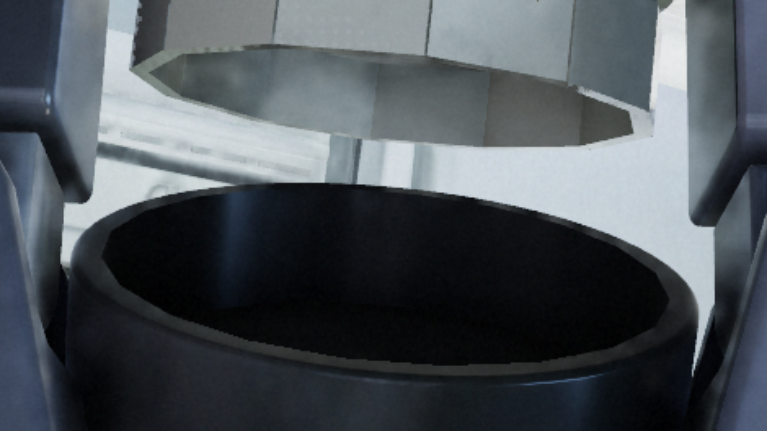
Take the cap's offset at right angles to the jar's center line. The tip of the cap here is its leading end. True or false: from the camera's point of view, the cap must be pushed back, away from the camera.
True
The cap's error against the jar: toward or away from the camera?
Toward
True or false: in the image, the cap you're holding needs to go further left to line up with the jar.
True
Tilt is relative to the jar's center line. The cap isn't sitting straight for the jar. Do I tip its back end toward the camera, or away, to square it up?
Toward
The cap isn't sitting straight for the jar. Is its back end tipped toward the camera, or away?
Away
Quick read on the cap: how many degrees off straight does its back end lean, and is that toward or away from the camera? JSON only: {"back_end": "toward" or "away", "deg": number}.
{"back_end": "away", "deg": 22.2}
